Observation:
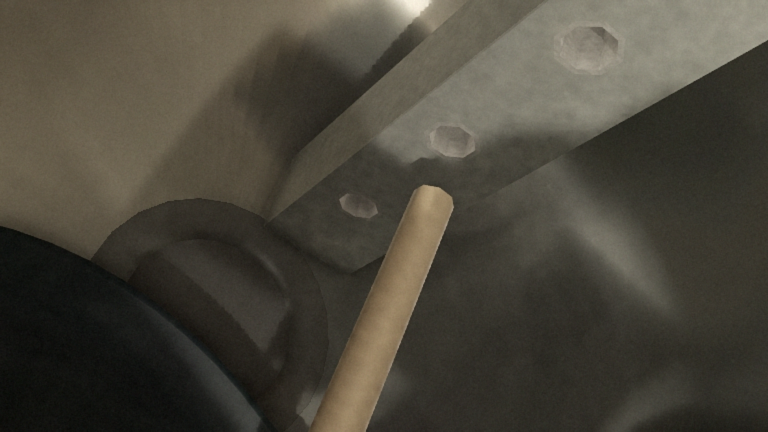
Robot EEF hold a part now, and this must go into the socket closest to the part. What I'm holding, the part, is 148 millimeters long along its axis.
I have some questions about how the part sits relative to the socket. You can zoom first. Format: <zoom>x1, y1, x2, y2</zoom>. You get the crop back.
<zoom>300, 60, 550, 310</zoom>
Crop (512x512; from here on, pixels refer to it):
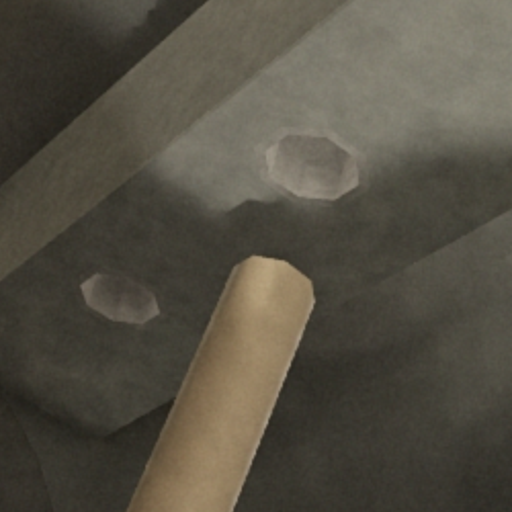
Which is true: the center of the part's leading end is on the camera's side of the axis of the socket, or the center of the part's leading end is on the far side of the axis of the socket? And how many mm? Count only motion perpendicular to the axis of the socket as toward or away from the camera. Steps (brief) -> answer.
Leading end at (274, 284), socket at (312, 167)
Gap along the axis ≈ 23.9 mm
Pushed straight in, it lands at (314, 144)
Its miss has a component of 23.4 px towards the camera
Scale that way ≈ 4.93 px/mm
Offset = 23.4 / 4.93 = 4.7 mm
=> Camera's side, 4.7 mm
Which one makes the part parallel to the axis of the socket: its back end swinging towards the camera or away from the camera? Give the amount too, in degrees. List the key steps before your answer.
If it were straight, the part would be seen about 54° from end-on
It's seen about 55° from end-on
Its back end leans 55 - 54 = 1° away from the camera, so its leading end points towards the camera
=> Towards, 1 deg
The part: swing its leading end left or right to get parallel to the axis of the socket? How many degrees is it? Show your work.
Leading end at (274, 284)
30 mm back along its center line: (190, 485)
If it were straight, that would be at (214, 491)
The difference has a component of 24.6 px left
At about 8.84 px/mm, that's 24.6 / 8.84 = 2.8 mm
Its back end leans asin(2.8 / 30) = 5° that way, so its leading end points right
=> Left, 5 deg
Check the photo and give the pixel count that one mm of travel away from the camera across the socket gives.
4.8
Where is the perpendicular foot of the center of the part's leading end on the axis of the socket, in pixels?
(272, 306)
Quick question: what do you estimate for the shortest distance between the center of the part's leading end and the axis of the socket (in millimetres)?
4.8 mm
